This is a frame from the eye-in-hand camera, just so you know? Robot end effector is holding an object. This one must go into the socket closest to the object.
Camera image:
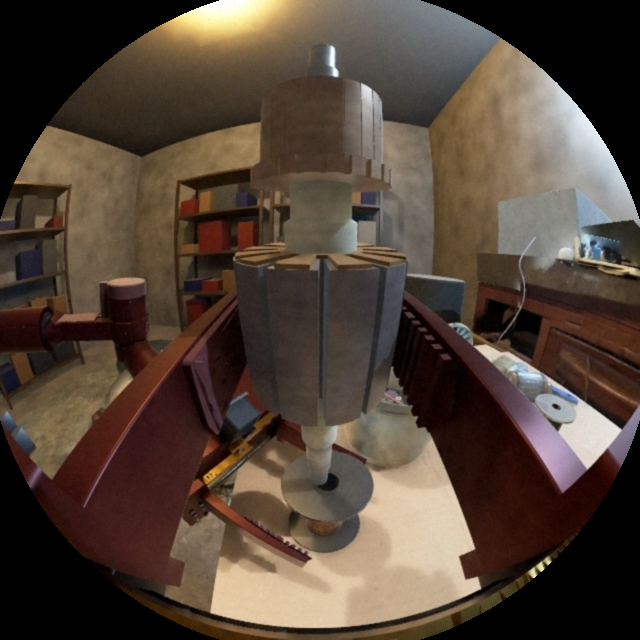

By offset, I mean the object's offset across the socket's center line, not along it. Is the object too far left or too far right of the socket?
left

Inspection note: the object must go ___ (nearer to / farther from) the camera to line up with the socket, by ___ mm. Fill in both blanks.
Farther from, 1.9 mm

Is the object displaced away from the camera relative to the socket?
No

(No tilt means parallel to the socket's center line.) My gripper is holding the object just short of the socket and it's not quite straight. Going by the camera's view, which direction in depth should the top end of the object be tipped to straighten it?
Away from the camera
